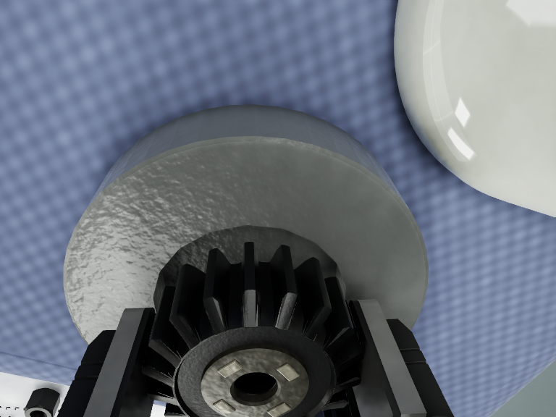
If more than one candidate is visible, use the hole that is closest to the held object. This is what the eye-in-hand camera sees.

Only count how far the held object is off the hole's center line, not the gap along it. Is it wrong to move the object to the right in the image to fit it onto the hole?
Yes
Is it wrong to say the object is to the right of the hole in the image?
No
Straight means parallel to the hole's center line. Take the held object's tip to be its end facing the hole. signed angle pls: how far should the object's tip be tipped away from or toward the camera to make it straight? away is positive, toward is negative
-2°
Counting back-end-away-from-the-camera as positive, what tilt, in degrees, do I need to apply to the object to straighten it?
2 degrees
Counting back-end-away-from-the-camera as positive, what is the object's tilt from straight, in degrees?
-2 degrees
